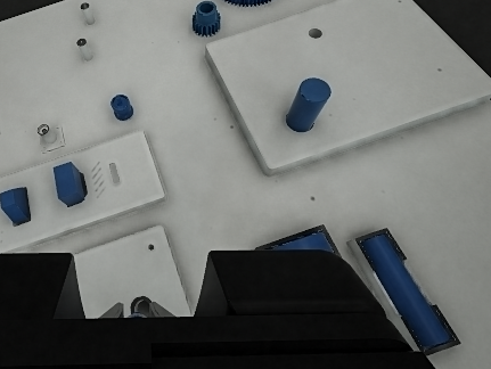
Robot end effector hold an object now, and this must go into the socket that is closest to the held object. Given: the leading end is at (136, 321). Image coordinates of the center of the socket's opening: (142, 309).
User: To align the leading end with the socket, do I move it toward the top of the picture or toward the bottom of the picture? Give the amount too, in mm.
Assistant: up, 5 mm
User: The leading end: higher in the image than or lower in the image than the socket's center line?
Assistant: lower
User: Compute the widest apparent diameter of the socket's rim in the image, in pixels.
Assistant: 19 px
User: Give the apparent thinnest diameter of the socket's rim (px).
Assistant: 16 px
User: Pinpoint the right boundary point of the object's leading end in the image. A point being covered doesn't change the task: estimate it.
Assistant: (145, 321)
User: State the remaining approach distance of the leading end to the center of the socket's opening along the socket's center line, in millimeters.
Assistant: Can't tell exactly from nearly end-on: about 8 to 30 mm. A look from the side would help.
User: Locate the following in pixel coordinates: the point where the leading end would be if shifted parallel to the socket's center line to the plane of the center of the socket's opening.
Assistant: (144, 319)
